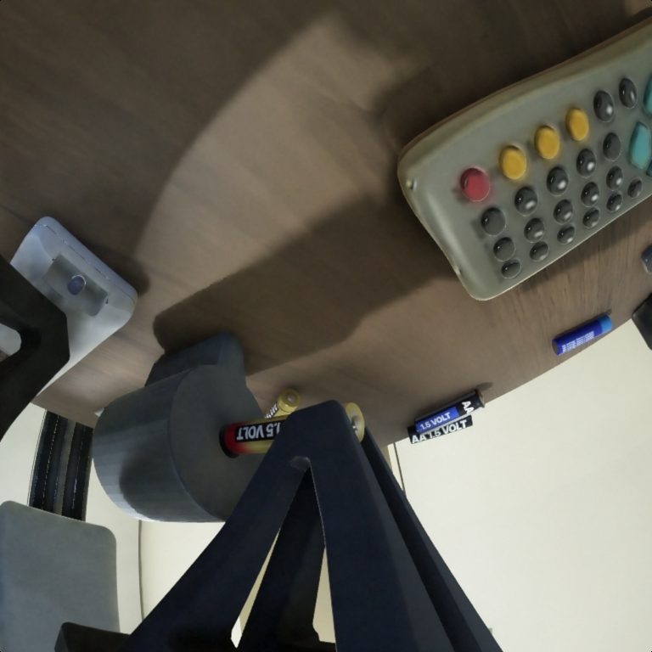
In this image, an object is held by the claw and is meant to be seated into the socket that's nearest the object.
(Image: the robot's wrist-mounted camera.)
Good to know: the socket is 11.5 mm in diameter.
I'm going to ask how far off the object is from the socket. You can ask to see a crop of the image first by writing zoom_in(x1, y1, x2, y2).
zoom_in(180, 360, 290, 470)
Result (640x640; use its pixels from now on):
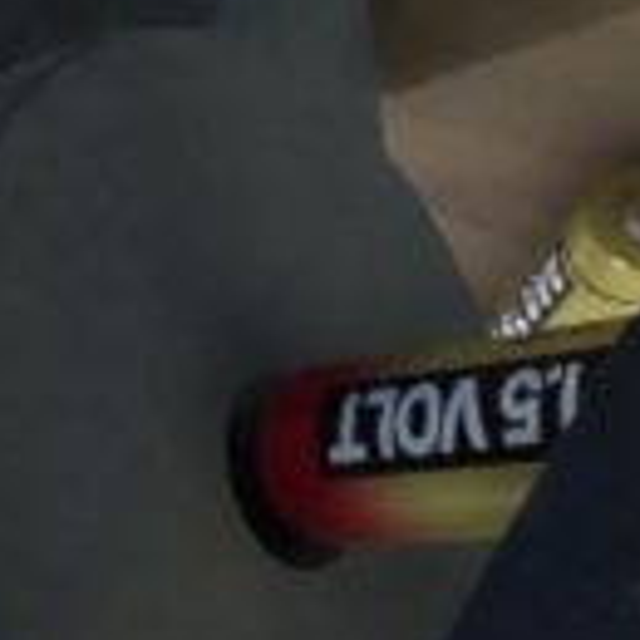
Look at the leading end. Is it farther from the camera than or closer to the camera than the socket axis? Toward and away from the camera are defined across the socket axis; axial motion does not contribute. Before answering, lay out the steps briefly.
Leading end at (326,454), socket at (293,469)
Gap along the axis ≈ 1.0 mm
Pushed straight in, it lands at (312,457)
Its miss has a component of 20.6 px farther from the camera
Scale that way ≈ 10.67 px/mm
Offset = 20.6 / 10.67 = 1.9 mm
Answer: Farther
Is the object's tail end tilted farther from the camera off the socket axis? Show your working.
If it were straight, the object would be seen about 54° from end-on
It's seen about 41° from end-on
Its tail end leans 54 - 41 = 13° closer to the camera, so its leading end points farther from the camera
Answer: No
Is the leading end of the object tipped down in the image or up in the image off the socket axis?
Up
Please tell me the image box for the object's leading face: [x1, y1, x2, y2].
[254, 363, 394, 545]
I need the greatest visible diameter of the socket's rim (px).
208
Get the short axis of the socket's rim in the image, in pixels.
124
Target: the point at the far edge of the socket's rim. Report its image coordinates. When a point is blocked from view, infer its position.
(352,456)
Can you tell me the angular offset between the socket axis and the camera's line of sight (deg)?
53
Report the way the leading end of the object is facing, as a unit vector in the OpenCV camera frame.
[-0.83, 0.29, 0.48]
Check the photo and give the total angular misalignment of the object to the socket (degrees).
14
